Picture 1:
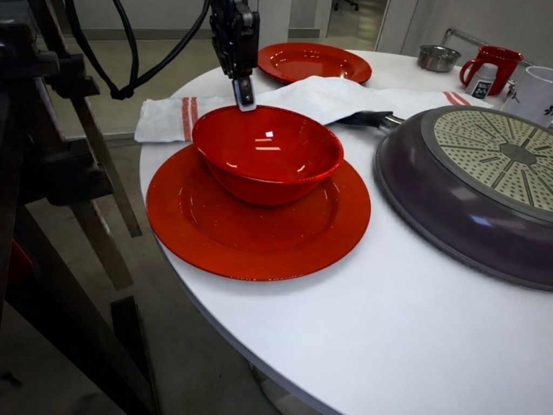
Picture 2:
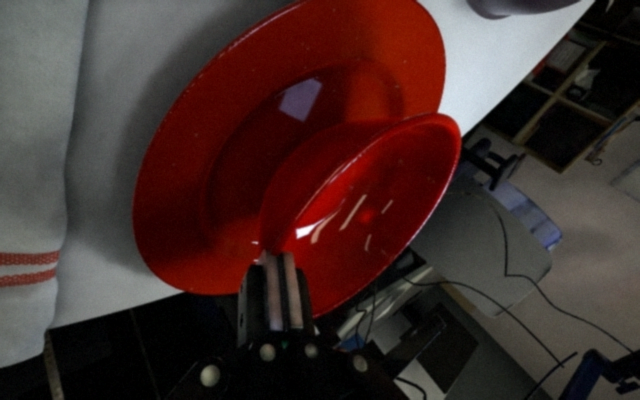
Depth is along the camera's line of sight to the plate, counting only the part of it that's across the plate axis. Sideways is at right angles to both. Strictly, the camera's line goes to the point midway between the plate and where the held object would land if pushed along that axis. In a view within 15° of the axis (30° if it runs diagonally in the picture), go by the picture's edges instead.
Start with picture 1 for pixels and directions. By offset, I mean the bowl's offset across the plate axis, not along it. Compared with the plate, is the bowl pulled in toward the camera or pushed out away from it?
Pushed out

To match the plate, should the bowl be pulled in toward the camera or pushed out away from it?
Pulled in

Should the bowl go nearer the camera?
Yes

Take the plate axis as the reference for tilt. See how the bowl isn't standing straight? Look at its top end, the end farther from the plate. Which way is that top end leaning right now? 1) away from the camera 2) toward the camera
1

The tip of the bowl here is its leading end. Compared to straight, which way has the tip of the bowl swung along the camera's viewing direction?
Toward the camera

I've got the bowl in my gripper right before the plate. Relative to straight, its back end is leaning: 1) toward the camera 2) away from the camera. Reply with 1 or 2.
2

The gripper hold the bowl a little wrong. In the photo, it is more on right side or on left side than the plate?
Right side

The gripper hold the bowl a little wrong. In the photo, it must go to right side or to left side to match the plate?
Left side

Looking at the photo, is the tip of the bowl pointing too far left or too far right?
It's pointing too far left.

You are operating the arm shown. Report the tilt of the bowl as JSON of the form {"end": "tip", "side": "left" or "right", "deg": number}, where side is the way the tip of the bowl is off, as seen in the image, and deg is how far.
{"end": "tip", "side": "left", "deg": 5}
